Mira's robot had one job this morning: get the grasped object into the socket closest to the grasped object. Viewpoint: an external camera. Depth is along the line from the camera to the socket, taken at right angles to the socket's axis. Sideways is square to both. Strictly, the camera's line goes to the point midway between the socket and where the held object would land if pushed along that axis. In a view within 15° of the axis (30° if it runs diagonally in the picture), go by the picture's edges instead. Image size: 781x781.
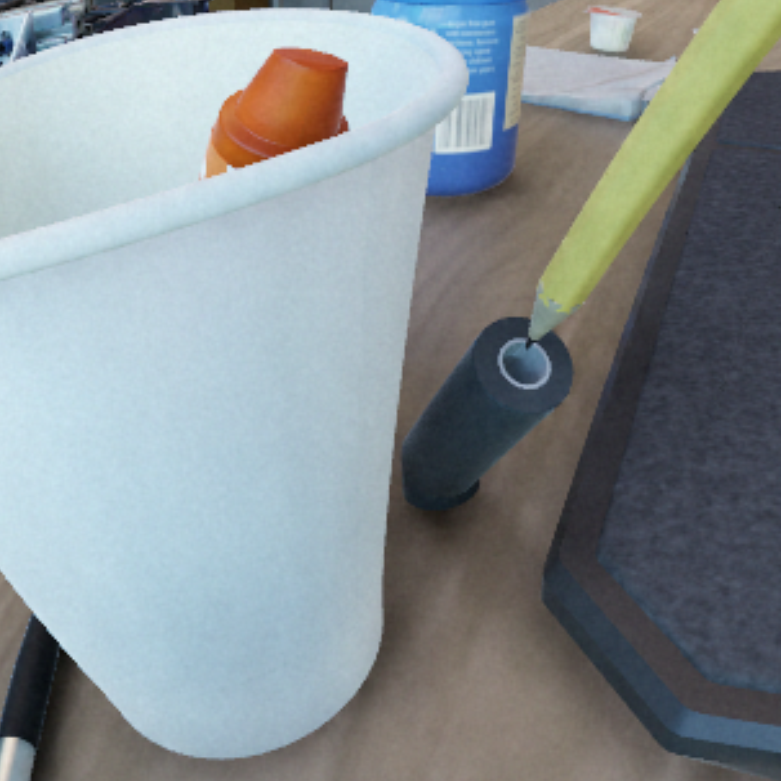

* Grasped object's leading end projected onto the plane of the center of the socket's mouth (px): (512, 364)

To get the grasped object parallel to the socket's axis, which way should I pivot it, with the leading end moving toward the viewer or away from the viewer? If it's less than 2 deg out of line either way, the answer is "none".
Away

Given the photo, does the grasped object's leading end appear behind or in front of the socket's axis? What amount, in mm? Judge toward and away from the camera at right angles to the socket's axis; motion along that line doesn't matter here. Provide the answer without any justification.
1.8 mm in front

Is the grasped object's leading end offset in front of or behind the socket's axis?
In front
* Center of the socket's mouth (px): (524, 363)
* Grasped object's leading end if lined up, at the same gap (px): (539, 347)

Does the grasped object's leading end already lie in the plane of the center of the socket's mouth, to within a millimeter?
No

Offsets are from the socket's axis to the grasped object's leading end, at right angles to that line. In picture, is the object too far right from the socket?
No

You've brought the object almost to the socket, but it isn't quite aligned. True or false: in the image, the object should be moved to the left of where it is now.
False
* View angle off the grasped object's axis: 38 deg
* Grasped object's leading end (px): (526, 348)

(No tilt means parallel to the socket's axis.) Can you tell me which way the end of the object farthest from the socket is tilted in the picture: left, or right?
Left
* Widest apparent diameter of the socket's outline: 47 px
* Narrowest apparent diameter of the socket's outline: 39 px
